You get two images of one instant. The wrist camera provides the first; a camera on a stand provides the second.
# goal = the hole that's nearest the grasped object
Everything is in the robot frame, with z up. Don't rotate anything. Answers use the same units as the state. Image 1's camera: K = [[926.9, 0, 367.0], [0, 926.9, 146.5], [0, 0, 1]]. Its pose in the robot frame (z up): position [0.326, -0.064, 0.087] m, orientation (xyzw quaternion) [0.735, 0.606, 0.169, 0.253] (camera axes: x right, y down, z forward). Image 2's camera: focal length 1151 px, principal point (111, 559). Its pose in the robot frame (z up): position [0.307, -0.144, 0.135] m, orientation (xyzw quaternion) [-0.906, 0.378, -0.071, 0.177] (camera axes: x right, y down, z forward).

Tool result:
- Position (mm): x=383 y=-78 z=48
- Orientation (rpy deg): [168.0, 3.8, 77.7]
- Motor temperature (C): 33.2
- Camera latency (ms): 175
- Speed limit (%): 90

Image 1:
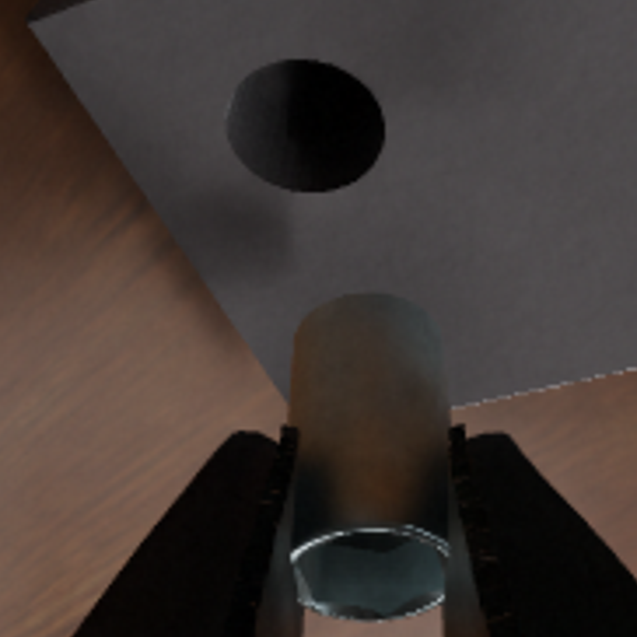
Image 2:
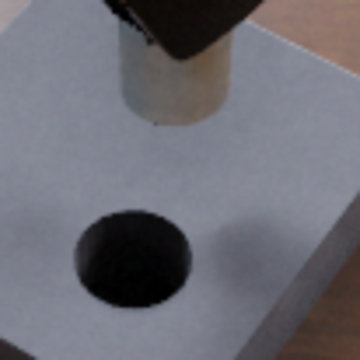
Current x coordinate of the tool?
383
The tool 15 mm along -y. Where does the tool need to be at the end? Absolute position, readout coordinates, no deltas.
x=383 y=-93 z=48
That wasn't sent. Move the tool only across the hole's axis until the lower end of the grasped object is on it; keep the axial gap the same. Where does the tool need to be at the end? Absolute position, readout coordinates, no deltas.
x=372 y=-83 z=48
